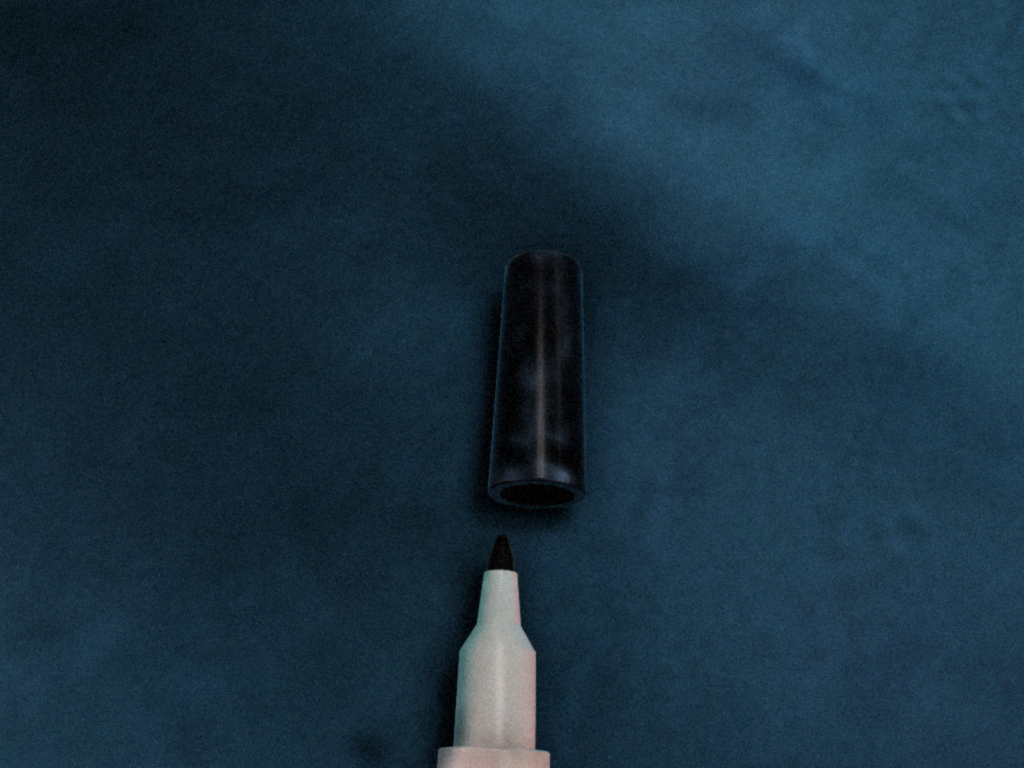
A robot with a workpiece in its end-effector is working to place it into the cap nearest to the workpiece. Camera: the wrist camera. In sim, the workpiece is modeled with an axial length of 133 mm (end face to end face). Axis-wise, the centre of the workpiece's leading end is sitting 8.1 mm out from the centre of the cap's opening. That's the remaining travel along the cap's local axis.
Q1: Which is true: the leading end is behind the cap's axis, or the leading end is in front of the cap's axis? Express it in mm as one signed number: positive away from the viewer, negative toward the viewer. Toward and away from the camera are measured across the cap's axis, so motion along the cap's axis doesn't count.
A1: -4
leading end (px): (502, 535)
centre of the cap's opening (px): (537, 495)
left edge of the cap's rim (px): (499, 493)
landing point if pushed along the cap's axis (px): (504, 486)
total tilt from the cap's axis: 0°
